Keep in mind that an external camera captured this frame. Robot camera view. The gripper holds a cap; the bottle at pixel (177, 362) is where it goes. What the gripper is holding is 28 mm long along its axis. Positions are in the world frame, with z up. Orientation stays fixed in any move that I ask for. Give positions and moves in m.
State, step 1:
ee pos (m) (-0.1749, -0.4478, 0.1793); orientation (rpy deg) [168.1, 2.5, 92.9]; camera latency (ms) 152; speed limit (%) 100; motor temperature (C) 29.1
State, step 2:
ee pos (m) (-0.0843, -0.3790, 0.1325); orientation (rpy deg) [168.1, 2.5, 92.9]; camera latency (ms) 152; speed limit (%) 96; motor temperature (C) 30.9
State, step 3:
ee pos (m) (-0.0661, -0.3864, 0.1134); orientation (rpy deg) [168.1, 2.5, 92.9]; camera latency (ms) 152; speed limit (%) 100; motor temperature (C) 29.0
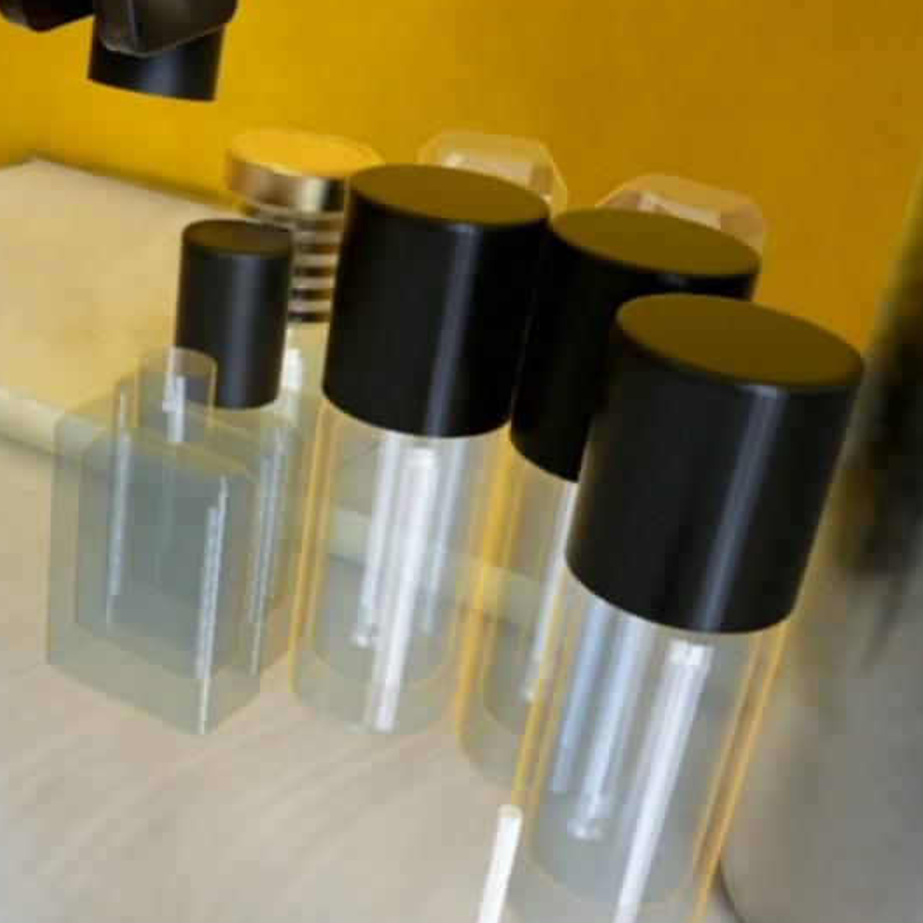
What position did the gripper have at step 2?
(-0.0843, -0.3790, 0.1325)
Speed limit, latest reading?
100%
